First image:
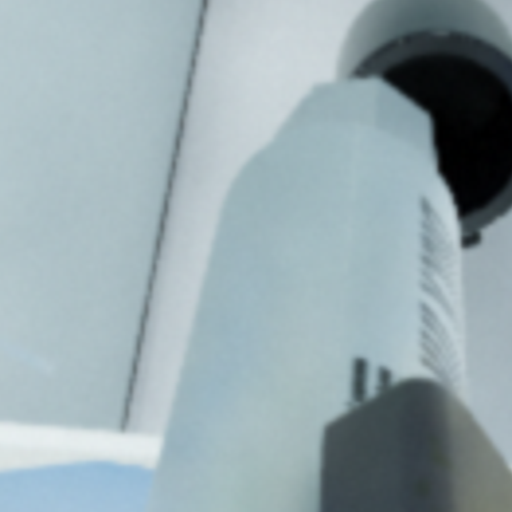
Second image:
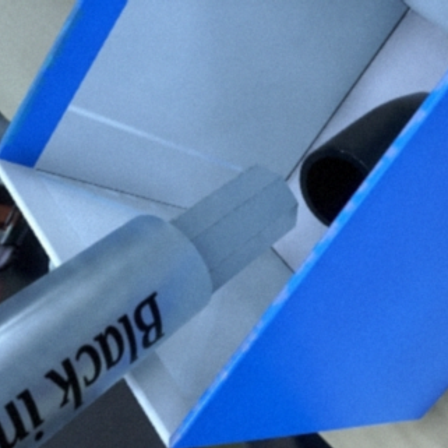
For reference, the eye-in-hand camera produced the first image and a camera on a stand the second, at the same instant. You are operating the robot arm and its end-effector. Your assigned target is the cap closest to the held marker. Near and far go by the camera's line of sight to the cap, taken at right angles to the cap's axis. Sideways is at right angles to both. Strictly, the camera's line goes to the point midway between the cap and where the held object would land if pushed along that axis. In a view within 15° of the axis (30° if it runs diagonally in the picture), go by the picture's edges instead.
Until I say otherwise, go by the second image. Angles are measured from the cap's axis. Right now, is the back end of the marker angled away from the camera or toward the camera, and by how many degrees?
Away from the camera, 3 degrees
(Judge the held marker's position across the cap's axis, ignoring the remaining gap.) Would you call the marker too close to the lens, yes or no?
No
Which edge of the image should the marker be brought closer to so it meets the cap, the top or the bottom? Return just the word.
bottom
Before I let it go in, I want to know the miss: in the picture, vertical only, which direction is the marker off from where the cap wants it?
Up
